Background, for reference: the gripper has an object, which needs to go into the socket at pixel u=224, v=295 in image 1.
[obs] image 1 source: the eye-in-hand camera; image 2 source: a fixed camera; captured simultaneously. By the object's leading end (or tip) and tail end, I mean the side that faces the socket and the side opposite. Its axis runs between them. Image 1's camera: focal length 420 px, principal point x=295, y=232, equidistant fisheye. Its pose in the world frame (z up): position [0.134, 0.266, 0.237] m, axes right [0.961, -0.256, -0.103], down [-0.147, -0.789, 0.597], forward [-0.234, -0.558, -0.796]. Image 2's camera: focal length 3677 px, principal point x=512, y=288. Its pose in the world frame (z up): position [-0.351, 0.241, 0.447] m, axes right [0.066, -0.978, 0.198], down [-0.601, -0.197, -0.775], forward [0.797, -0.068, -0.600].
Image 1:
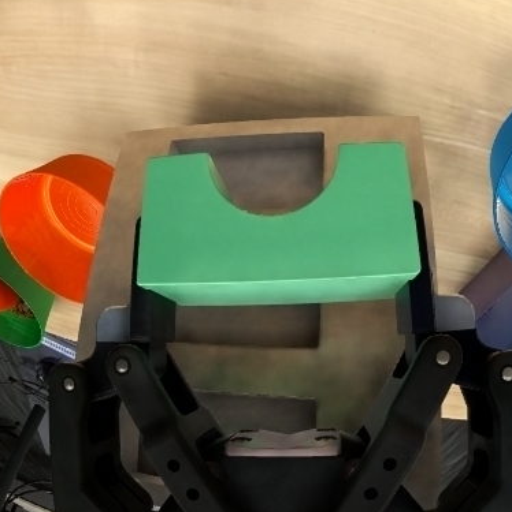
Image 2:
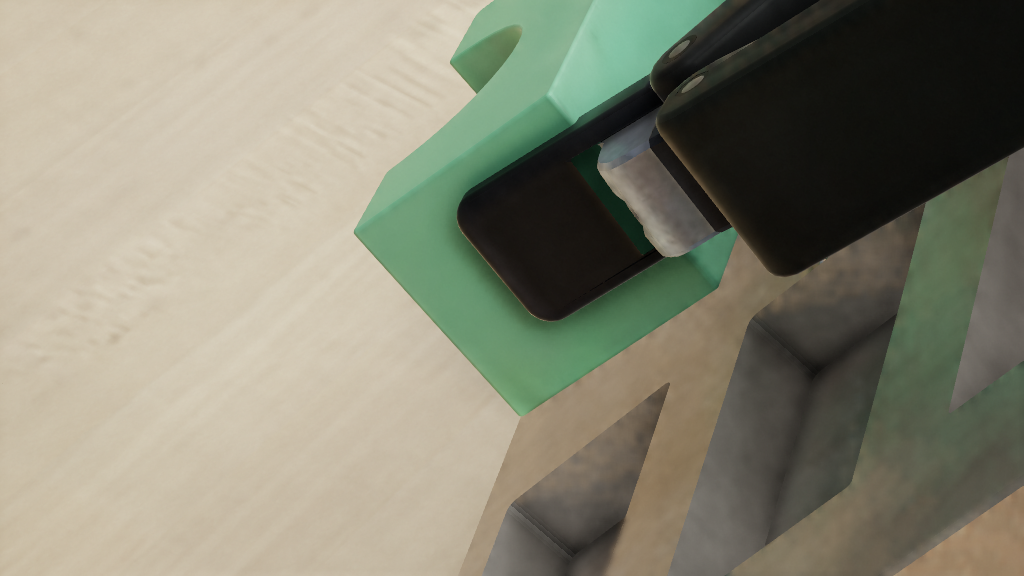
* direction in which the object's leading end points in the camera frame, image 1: [0.08, 0.31, 0.95]
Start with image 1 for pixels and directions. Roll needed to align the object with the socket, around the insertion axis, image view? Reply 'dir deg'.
cw 3.7
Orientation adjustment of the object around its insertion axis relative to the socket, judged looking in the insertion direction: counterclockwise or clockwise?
clockwise
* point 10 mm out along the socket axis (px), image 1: x=217, y=288
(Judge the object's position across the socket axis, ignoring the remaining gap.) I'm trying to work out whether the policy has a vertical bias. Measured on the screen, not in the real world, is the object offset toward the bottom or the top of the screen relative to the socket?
Top
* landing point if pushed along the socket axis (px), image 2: x=777, y=327
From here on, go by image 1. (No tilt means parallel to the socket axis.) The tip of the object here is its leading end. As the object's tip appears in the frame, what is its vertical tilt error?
Tip tilted up
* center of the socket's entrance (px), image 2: x=797, y=394
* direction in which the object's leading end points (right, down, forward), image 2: [0.65, 0.72, 0.24]
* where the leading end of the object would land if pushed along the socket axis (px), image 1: x=293, y=270
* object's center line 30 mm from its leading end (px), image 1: x=274, y=220
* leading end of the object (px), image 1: x=285, y=249
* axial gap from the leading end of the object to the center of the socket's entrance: 22 mm
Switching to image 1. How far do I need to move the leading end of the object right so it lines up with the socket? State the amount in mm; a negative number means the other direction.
-28
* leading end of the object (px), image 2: x=671, y=233
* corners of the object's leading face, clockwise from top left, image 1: x=185, y=204, x=387, y=193, x=397, y=299, x=180, y=306
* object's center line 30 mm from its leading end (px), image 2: x=542, y=87
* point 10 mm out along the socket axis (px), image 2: x=747, y=350
